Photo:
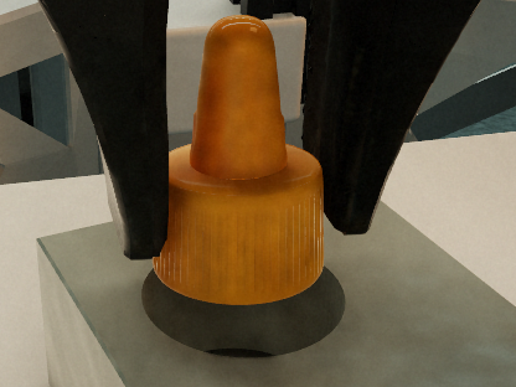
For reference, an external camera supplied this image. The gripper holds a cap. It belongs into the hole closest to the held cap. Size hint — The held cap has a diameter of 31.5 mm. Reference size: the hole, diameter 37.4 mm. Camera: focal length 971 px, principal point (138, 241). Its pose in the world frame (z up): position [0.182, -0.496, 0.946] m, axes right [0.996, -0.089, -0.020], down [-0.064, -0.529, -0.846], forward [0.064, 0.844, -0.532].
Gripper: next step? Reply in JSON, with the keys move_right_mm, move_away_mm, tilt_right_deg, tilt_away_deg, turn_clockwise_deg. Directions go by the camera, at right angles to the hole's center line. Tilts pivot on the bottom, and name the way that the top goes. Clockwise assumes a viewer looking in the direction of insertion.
{"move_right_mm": 1.2, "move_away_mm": -3.4, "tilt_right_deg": 2, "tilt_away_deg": -6, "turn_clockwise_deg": 0}
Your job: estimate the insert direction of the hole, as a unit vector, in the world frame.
[0.00, 0.00, -1.00]
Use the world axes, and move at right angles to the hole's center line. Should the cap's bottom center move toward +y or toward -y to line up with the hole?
-y
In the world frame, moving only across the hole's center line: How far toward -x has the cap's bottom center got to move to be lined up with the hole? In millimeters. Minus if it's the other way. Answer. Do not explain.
-0.5
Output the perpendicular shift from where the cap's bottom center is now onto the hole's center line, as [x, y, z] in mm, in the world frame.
[0.5, -3.6, 0.0]
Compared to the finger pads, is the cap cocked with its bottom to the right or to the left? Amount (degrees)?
0°
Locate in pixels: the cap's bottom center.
(237, 264)
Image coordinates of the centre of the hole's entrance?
(242, 293)
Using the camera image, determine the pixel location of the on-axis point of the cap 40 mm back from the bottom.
(239, 52)
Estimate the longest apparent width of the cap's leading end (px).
171 px
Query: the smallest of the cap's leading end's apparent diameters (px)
77 px
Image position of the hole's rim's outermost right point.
(345, 298)
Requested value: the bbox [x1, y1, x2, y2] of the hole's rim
[141, 240, 345, 357]
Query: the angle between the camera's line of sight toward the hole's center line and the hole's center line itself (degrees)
55°
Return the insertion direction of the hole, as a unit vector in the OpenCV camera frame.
[0.02, 0.85, 0.53]
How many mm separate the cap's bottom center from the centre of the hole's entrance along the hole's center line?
4.2 mm
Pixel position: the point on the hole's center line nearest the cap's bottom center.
(243, 274)
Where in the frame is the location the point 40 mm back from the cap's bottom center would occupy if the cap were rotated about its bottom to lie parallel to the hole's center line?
(245, 60)
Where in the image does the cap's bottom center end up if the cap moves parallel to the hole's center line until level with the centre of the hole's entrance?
(236, 282)
